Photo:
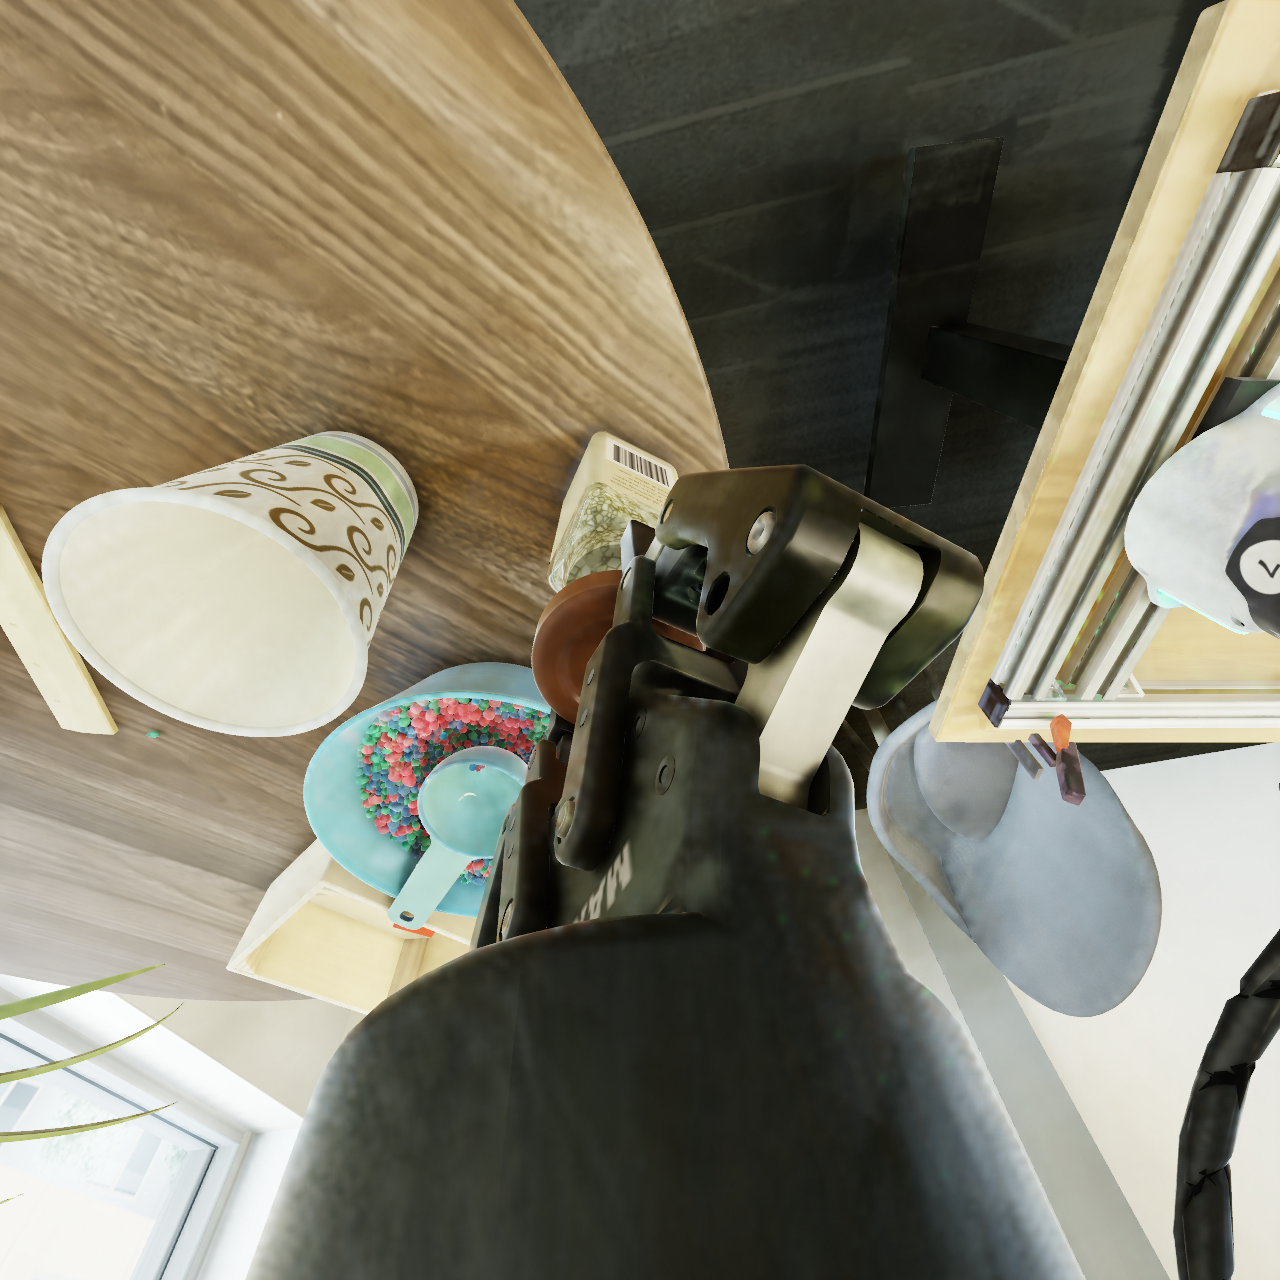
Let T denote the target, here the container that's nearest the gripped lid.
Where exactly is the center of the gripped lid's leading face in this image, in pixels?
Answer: (617, 645)

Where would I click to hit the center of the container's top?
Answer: (618, 595)

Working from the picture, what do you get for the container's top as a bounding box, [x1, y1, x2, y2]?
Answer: [561, 542, 675, 642]

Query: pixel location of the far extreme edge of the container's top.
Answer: (618, 642)

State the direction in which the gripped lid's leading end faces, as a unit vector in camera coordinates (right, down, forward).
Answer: [-0.06, -0.50, 0.87]

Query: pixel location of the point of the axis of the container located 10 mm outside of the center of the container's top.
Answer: (618, 611)

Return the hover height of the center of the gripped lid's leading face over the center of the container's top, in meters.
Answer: 0.0311

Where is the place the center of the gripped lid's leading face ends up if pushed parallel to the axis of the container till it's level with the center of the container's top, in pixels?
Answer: (617, 589)

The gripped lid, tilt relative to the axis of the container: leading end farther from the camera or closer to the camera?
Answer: farther

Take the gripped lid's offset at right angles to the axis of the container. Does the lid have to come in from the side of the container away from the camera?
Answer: No

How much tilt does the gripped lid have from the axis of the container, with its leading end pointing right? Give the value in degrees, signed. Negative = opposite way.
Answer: -1
